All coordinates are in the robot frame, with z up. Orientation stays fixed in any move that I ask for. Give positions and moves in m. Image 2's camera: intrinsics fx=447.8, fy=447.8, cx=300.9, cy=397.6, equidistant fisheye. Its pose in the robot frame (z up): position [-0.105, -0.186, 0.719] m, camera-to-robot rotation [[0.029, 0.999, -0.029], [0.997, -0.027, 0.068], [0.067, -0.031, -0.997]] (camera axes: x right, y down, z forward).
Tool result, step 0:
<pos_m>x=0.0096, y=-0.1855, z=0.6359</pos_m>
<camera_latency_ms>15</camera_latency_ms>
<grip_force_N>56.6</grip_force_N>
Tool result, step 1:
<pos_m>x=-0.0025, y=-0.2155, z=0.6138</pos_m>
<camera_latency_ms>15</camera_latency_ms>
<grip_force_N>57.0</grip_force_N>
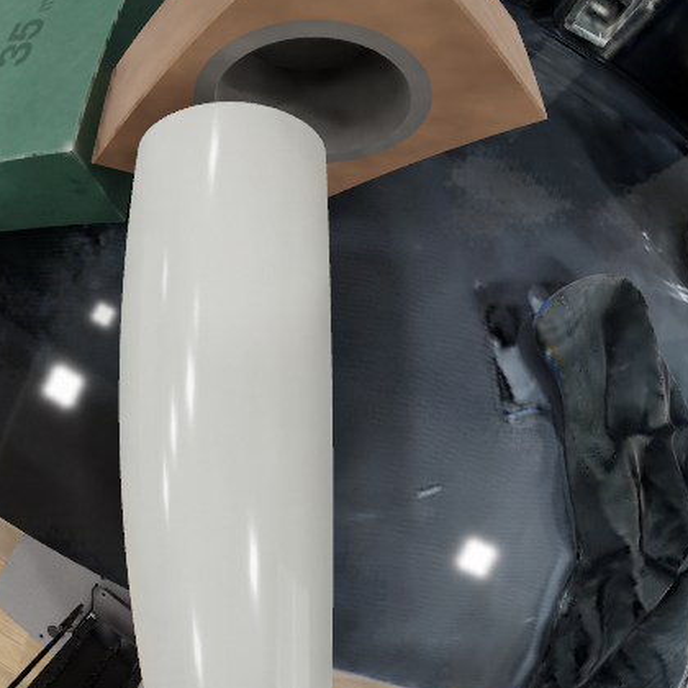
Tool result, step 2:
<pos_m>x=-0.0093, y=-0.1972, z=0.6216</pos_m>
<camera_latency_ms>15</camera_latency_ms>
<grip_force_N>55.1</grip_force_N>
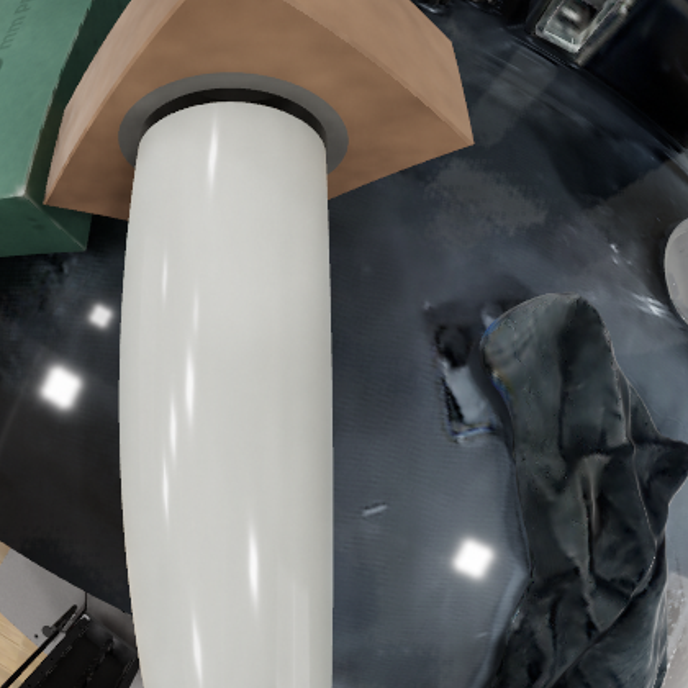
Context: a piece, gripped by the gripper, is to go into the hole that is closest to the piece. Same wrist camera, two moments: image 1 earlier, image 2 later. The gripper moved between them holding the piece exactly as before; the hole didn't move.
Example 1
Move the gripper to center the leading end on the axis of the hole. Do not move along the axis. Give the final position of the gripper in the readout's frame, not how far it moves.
x=-0.0093, y=-0.1971, z=0.6219
